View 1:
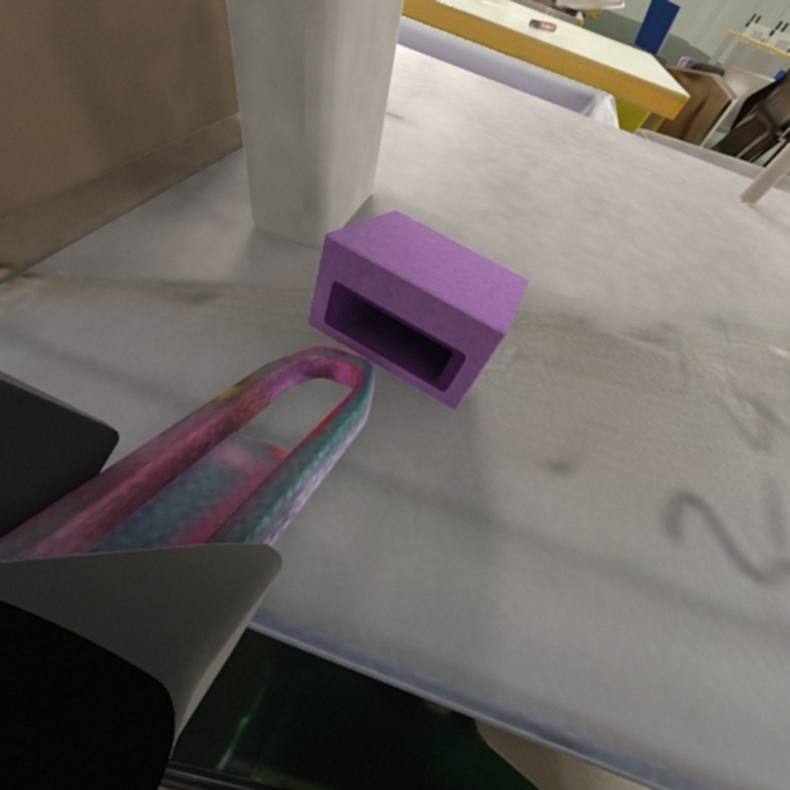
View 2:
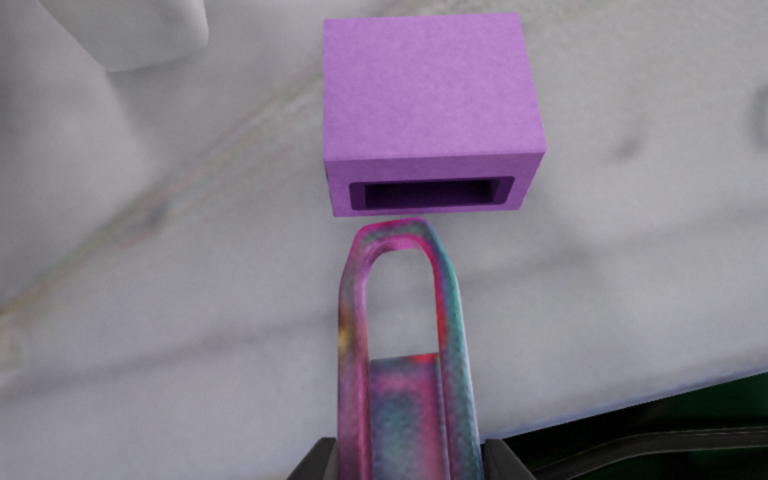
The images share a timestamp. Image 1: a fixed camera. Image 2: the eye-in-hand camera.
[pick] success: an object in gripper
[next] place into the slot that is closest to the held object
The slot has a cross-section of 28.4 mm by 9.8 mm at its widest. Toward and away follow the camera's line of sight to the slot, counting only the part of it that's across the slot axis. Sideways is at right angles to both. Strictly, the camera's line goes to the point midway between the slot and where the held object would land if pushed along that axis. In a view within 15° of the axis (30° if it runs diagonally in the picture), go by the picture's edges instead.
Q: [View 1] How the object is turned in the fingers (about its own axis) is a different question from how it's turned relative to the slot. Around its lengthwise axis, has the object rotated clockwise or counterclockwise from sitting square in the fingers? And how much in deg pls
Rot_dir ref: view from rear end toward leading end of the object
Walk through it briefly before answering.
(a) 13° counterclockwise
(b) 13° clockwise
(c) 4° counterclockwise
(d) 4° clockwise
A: Across its leading end, its midline runs from [320, 353] to [377, 372]
Square in the fingers, that would run from [320, 347] to [376, 378]
So it's rolled about 13° counterclockwise
Answer: a
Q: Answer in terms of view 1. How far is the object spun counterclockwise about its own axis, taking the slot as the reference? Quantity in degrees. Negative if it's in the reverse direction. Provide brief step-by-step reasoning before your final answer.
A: Across its leading end, its midline runs from [320, 353] to [377, 372]
Matched to the slot, that would run from [320, 346] to [375, 379]
So it's rolled about 15° counterclockwise
Answer: 15
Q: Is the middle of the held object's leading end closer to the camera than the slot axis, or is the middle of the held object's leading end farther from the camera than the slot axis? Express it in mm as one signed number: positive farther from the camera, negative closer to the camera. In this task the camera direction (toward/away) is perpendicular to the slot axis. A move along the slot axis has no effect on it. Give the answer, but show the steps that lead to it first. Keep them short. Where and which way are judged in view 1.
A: View 1: leading end at [348, 362], slot at [390, 337]
View 2: leading end at [394, 226], slot at [430, 194]
Let g be the gap along the axis, d the offset away from view 1's camera, and s the offset downward in view 1
s ≈ -2.6 mm
In view 1 it looks 12.0 mm out along the axis: 0.58 g + 0.82 d + 0.02 s = 12.0
In view 2 it looks 6.5 mm out along the axis: 0.86 g + 0.44 d + 0.24 s = 6.5
Solving: g = 1.2 mm, d = 13.9 mm
Answer: 13.9
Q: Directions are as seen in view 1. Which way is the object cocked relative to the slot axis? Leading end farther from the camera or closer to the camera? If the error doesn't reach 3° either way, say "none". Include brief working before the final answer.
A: If it were straight, the object would be seen about 43° from end-on
It's seen about 43° from end-on
Its rear end leans 43 - 43 = 0°
Answer: none
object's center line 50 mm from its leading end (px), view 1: [175, 520]
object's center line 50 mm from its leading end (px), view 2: [408, 455]
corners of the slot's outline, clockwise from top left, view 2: [363, 184], [500, 179], [492, 202], [364, 207]
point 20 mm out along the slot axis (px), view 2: [438, 281]
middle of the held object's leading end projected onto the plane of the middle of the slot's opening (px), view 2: [394, 221]
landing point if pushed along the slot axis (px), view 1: [350, 360]
